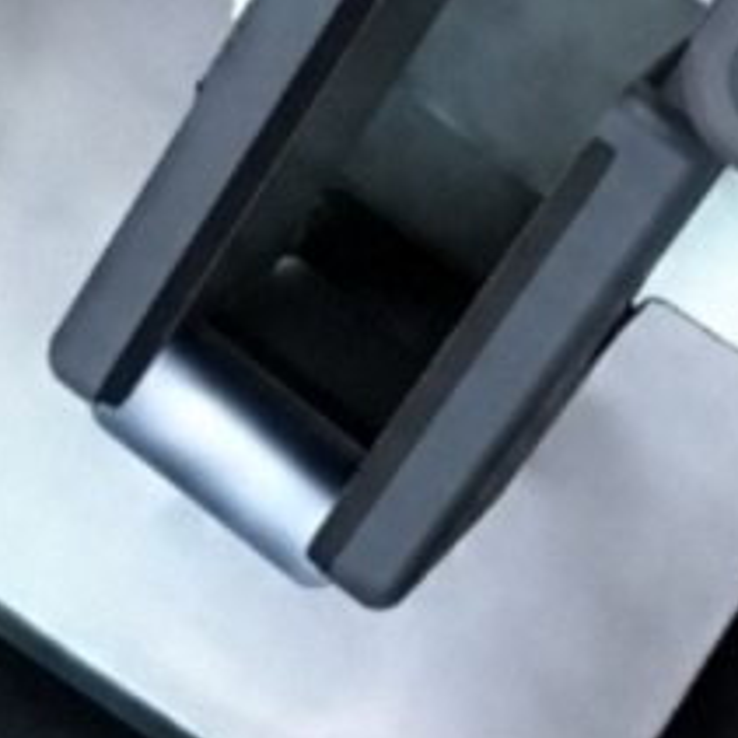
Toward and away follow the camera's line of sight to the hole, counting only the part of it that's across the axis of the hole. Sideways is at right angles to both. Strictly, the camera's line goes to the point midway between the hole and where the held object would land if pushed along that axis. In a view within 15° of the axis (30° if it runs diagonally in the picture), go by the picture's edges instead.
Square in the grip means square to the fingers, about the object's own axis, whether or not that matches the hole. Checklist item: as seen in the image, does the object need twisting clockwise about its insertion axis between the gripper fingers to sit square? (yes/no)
No
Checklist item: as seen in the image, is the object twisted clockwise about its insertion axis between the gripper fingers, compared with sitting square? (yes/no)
Yes
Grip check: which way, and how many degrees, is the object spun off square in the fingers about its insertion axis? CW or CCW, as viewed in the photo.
CW 2.2°
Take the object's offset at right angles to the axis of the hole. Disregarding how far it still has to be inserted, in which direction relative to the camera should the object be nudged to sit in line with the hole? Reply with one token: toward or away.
toward
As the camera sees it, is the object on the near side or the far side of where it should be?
the far side
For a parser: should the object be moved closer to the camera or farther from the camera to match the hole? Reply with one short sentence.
It should be moved closer to the camera.
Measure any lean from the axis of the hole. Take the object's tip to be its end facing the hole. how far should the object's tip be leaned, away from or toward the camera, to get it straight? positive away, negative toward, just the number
-22.0°
